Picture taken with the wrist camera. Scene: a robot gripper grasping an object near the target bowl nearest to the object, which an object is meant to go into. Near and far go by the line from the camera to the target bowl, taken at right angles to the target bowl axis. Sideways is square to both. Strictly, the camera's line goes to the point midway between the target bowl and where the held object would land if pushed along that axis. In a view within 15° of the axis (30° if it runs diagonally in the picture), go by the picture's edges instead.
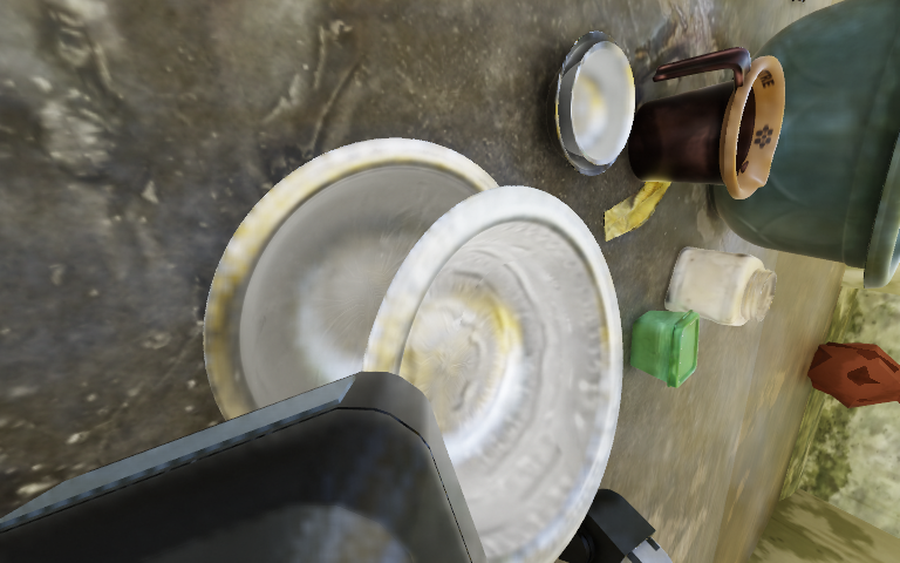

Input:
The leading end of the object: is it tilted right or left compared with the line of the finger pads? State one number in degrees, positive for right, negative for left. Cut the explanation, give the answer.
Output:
-36

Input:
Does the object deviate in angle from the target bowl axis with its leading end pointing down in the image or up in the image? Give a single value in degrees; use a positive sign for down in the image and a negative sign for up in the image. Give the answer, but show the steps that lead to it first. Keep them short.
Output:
Leading end at [447, 361]
50 mm back along its center line: [513, 377]
If it were straight, that would be at [506, 403]
The difference has a component of 25.2 px up in the image
At about 2.1 px/mm, that's 25.2 / 2.1 = 12.0 mm
Its back end leans asin(12.0 / 50) = 14° that way, so its leading end points down in the image
=> 14

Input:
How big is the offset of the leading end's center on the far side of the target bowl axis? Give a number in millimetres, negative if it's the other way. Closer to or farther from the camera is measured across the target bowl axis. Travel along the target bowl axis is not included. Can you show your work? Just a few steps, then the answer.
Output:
Leading end at [447, 361], target bowl at [415, 322]
Gap along the axis ≈ 32.9 mm
Pushed straight in, it lands at [418, 341]
Its miss has a component of 13.7 px farther from the camera
Scale that way ≈ 1.2 px/mm
Offset = 13.7 / 1.2 = 11.4 mm
=> 11.4

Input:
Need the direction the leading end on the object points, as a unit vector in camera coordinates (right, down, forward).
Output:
[-0.65, 0.02, 0.76]

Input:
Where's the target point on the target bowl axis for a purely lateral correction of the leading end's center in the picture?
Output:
[443, 340]
